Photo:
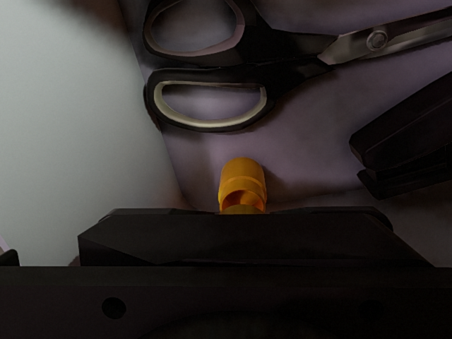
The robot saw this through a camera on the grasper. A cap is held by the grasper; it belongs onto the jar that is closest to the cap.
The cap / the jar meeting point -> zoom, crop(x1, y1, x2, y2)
crop(180, 170, 290, 280)
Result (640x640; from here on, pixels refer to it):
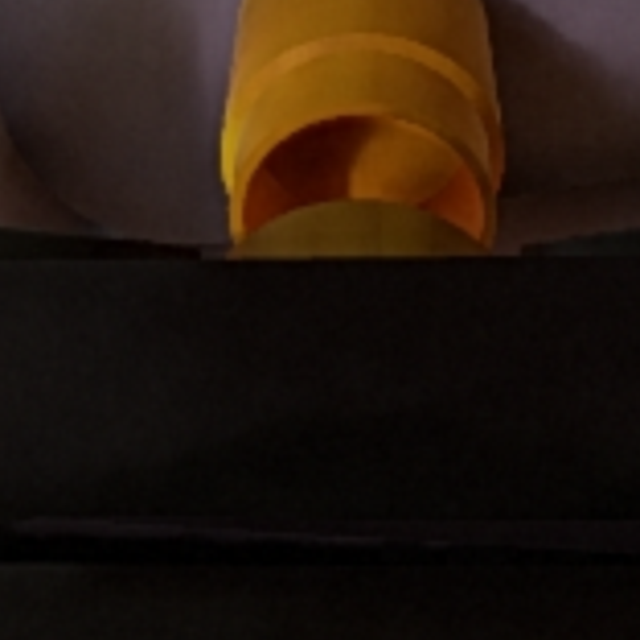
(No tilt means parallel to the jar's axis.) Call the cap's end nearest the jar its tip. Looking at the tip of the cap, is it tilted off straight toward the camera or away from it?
Away
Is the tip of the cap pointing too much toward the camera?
No
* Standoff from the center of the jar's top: 20 mm
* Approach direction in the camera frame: [0.05, -0.45, 0.89]
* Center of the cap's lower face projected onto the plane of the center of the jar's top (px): (360,221)
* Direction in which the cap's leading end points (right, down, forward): [0.05, -0.31, 0.95]
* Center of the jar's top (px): (361,218)
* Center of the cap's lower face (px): (360,359)
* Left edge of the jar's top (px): (227,218)
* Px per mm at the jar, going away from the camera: 9.2
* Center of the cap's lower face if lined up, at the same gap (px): (362,356)
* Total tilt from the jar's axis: 9°
